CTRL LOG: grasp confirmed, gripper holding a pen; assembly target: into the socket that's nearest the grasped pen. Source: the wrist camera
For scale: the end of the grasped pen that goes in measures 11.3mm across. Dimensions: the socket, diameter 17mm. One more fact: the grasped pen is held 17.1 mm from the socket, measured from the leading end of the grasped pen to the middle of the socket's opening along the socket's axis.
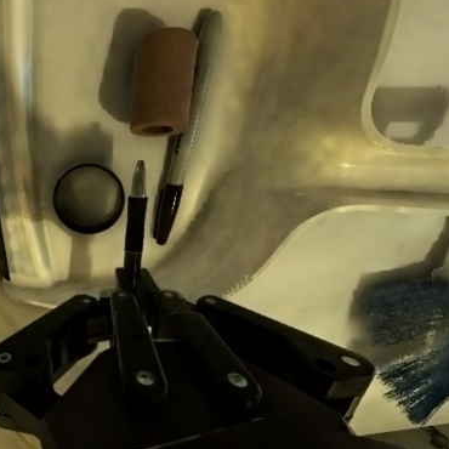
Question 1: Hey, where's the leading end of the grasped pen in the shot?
(140, 160)

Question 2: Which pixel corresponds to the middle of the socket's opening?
(157, 130)

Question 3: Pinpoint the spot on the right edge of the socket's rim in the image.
(173, 129)

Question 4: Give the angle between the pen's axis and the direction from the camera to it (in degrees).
89°

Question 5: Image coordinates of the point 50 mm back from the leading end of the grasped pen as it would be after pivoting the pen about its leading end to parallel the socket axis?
(133, 250)

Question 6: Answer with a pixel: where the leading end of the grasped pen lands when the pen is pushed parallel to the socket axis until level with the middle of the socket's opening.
(143, 125)

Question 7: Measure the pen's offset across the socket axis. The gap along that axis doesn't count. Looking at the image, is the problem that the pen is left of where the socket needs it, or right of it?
It's left of it.

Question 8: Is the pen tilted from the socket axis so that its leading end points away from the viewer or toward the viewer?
Toward

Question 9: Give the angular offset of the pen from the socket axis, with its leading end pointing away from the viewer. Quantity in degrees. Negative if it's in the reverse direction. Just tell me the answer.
-8

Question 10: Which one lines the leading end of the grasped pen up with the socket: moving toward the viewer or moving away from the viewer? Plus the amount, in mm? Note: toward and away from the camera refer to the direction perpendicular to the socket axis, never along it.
Can't tell exactly from this view: somewhere between 8.0 mm away and 19.0 mm away. A closer look or another angle would help.
